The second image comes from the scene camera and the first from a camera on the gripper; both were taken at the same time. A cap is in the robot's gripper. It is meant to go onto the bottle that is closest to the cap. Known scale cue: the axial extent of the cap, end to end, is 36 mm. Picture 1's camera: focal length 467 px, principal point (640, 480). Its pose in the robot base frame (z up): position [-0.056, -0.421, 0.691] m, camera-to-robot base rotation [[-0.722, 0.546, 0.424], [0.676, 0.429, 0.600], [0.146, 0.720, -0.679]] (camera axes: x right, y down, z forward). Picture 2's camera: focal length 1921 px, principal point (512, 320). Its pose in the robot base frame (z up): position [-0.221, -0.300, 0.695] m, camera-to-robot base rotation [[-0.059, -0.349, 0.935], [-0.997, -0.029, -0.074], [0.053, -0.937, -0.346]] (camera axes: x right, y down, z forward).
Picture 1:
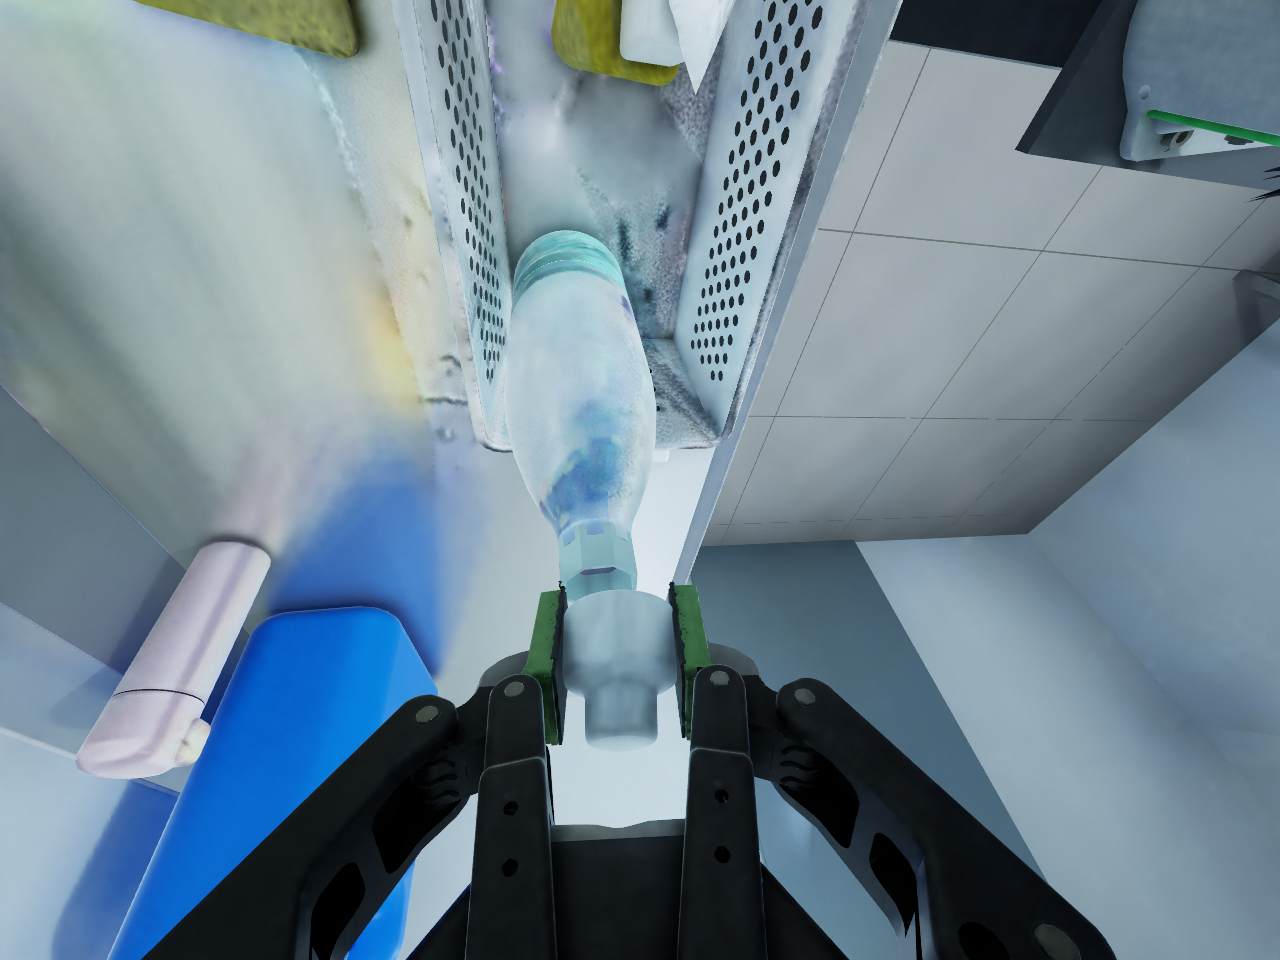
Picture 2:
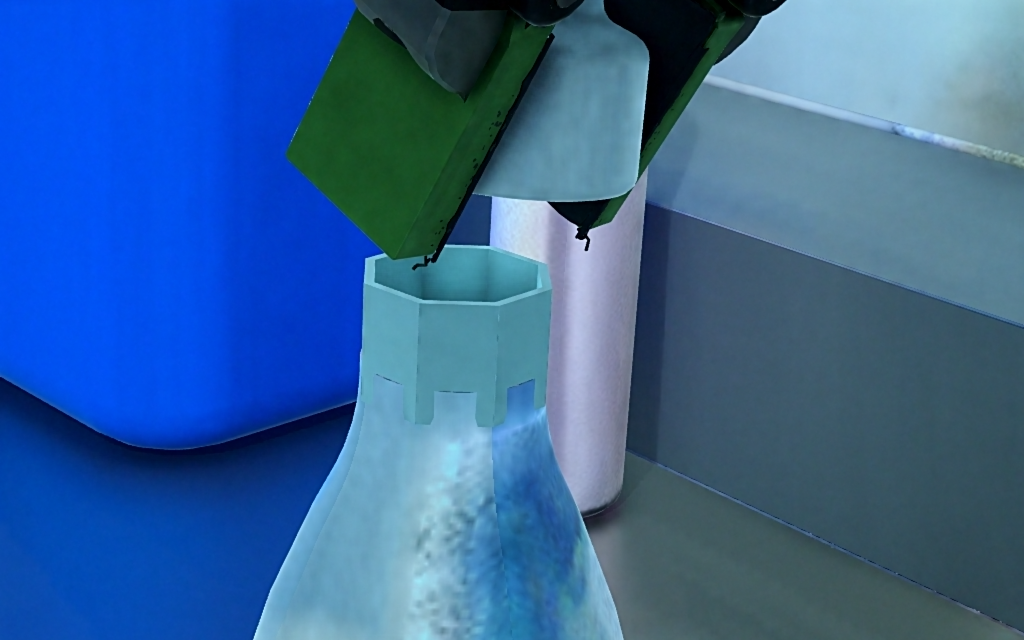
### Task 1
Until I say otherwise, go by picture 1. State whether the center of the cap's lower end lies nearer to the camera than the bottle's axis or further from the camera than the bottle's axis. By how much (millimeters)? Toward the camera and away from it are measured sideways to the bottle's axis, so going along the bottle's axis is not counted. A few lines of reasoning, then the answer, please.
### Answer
Picture 1: leading end at (619, 615), bottle at (599, 587)
Picture 2: leading end at (510, 176), bottle at (457, 272)
Let g be the gap along the axis, d the offset away from picture 1's camera, and s the offset to the right in picture 1
s ≈ 5.6 mm
In picture 1 it looks 9.3 mm out along the axis: 0.86 g + 0.51 d - 0.01 s = 9.3
In picture 2 it looks 6.6 mm across the axis (right is positive): -0.77 d - 0.64 s = 6.6
Solving: g = 18.7 mm, d = -13.2 mm
So: Nearer, 13.2 mm
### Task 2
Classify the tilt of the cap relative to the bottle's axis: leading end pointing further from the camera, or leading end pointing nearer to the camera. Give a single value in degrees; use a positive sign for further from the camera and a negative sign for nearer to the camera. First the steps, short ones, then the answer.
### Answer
Leading end at (619, 615)
30 mm back along its center line: (621, 719)
If it were straight, that would be at (632, 717)
The difference has a component of 0.6 px further from the camera
At about 1.17 px/mm, that's 0.6 / 1.17 = 0.5 mm
Its rear end leans asin(0.5 / 30) = 1° that way, so its leading end points nearer to the camera
So: -1
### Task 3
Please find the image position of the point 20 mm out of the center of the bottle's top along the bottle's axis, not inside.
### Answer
(604, 640)
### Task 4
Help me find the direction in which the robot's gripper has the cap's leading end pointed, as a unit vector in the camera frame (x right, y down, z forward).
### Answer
[-0.04, -0.74, 0.67]
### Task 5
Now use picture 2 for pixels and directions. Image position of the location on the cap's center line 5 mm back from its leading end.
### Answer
(513, 140)
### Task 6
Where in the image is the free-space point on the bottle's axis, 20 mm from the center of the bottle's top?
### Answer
(463, 141)
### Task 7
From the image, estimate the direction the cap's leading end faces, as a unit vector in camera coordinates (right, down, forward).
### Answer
[-0.10, 0.96, 0.26]
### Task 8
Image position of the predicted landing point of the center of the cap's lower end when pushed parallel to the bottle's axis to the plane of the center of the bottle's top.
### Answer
(503, 304)
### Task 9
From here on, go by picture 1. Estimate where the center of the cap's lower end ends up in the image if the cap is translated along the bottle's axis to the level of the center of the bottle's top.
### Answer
(613, 564)
